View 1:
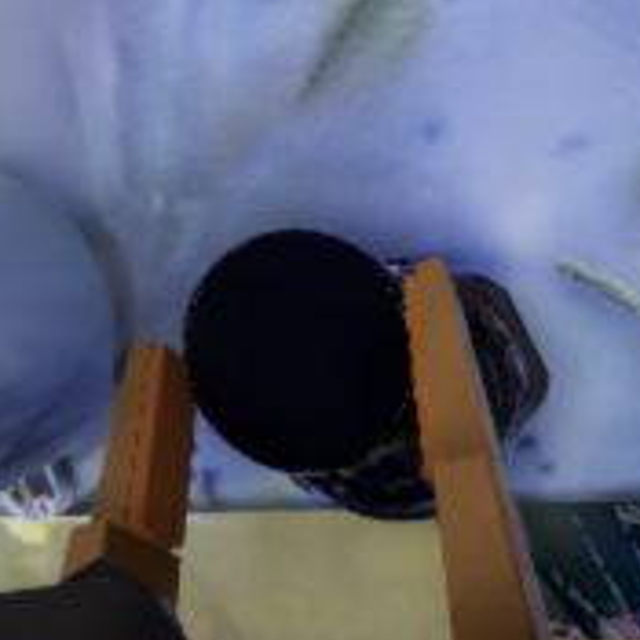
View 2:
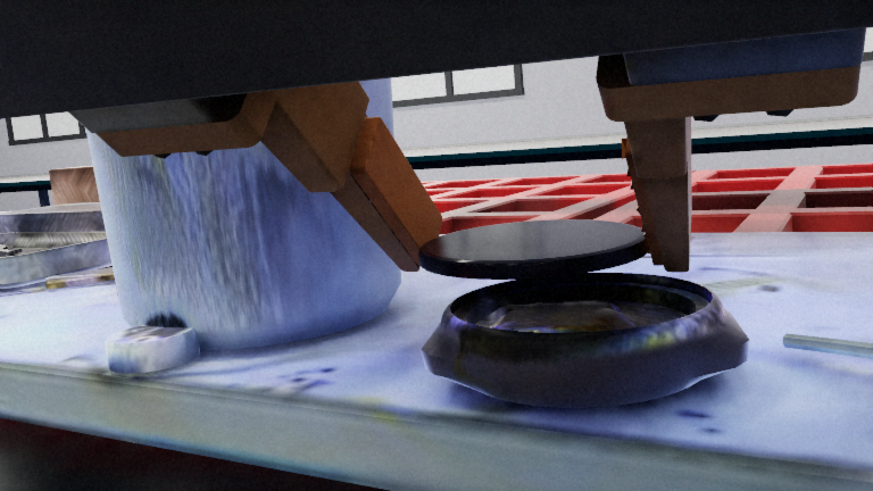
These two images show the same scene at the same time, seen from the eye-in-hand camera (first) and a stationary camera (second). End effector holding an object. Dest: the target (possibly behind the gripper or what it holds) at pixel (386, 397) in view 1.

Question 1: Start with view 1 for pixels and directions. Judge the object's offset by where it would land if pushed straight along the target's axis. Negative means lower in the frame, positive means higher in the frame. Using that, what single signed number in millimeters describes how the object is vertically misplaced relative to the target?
+8.7 mm
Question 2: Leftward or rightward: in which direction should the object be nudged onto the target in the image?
Rightward
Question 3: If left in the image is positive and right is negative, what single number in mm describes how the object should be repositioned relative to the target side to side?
-14.5 mm
